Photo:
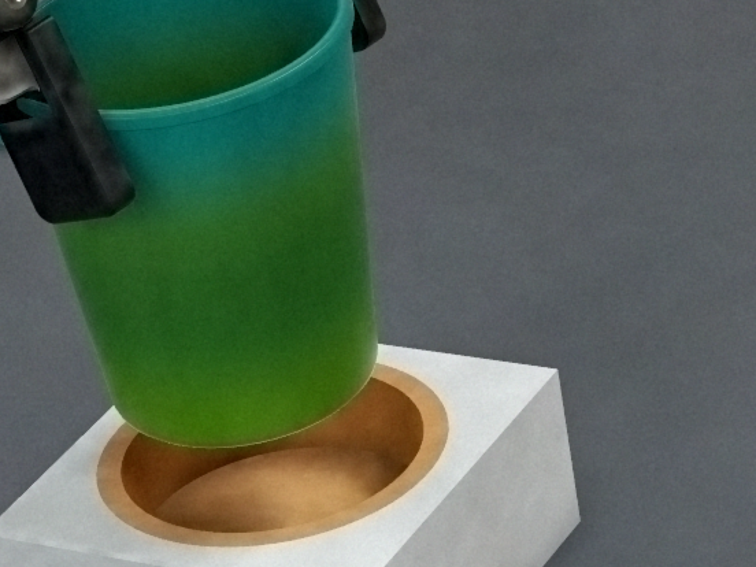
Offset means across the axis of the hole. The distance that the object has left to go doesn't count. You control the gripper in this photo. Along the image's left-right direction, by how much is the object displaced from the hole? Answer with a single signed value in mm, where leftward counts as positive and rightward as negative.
+2.3 mm

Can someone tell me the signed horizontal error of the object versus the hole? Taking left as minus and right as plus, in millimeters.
-2.3 mm

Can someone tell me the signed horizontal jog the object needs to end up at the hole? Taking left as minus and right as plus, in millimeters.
+2.3 mm
